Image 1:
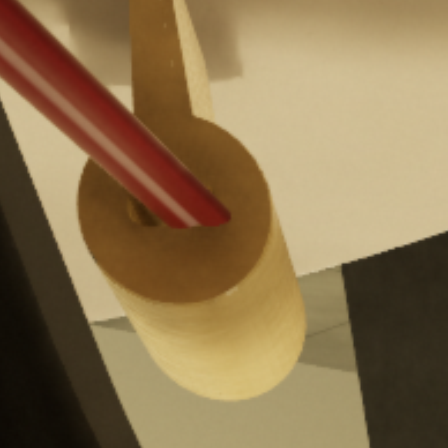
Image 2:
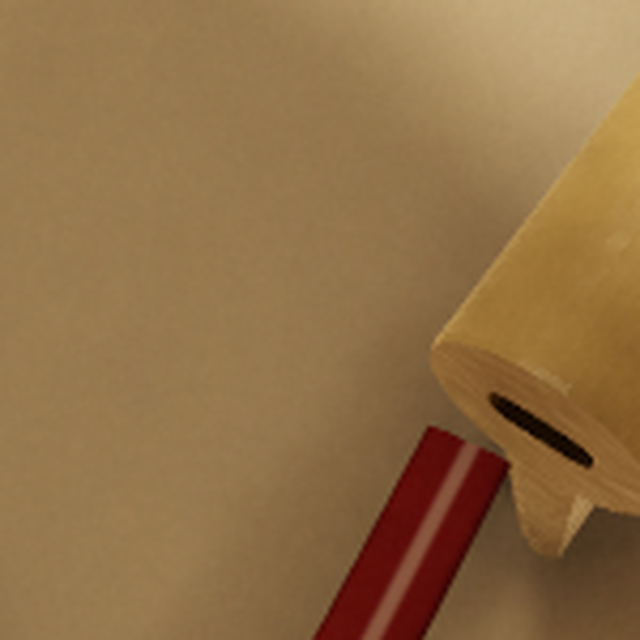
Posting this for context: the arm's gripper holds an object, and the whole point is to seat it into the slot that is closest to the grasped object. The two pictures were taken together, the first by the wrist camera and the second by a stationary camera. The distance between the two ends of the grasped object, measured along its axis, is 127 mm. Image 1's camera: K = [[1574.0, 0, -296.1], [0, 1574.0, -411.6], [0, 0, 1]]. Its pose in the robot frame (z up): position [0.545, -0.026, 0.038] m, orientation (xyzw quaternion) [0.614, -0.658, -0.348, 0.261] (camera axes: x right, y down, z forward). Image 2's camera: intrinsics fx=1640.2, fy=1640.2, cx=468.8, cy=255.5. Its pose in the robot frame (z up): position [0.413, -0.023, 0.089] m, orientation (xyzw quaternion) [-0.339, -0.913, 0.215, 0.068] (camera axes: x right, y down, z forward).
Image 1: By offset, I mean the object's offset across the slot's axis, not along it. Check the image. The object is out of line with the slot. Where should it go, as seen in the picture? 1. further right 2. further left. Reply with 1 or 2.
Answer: 2

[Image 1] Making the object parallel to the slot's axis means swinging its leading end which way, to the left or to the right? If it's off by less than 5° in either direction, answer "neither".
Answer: left

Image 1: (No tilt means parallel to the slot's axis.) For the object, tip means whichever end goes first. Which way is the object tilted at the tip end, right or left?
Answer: Right

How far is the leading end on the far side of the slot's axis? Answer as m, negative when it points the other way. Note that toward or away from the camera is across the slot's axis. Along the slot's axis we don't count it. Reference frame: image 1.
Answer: -0.003

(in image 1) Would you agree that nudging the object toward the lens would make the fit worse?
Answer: Yes
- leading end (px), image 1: [197, 217]
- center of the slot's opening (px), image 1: [171, 204]
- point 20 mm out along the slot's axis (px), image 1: [138, 128]
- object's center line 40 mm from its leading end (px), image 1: [45, 74]
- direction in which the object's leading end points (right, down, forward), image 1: [0.50, 0.54, 0.68]
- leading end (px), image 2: [468, 446]
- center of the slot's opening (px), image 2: [540, 430]
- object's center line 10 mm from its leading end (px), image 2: [397, 582]
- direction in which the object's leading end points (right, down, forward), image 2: [0.44, -0.79, 0.43]
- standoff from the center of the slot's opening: 0.004 m
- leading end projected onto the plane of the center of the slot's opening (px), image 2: [506, 394]
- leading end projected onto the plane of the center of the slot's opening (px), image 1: [203, 232]

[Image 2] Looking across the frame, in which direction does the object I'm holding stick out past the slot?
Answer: To the left.

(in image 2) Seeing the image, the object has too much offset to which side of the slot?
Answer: The left
